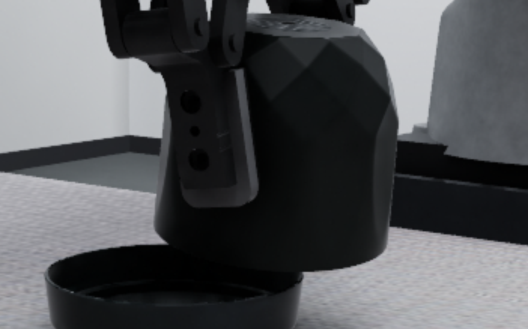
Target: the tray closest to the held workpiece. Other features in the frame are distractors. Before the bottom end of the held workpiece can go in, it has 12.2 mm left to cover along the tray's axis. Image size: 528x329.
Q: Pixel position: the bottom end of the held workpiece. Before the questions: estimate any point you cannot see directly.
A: (270, 230)

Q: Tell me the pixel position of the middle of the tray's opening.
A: (174, 271)

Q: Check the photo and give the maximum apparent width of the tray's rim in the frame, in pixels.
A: 249

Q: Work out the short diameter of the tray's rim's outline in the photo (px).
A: 59

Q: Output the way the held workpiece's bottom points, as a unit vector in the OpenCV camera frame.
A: [-0.07, 0.94, 0.33]

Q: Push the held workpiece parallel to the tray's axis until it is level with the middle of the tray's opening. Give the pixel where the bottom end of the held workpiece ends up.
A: (269, 268)

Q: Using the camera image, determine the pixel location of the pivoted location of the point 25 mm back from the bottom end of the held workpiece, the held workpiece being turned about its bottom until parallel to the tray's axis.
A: (271, 152)

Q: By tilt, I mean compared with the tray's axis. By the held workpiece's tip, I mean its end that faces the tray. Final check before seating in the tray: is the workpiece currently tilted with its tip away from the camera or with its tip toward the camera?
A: It is tilted with its tip 7° away from the camera.

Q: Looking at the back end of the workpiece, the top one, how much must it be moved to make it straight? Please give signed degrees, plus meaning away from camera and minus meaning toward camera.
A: +7°

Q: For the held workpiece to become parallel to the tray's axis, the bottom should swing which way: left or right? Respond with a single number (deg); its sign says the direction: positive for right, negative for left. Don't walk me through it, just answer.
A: +3

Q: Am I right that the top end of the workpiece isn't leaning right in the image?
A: No

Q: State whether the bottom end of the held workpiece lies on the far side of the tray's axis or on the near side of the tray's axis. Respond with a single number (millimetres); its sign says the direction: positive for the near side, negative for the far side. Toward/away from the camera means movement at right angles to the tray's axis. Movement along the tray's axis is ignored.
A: -6.2

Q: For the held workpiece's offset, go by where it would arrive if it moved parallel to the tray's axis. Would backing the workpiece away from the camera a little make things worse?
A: Yes
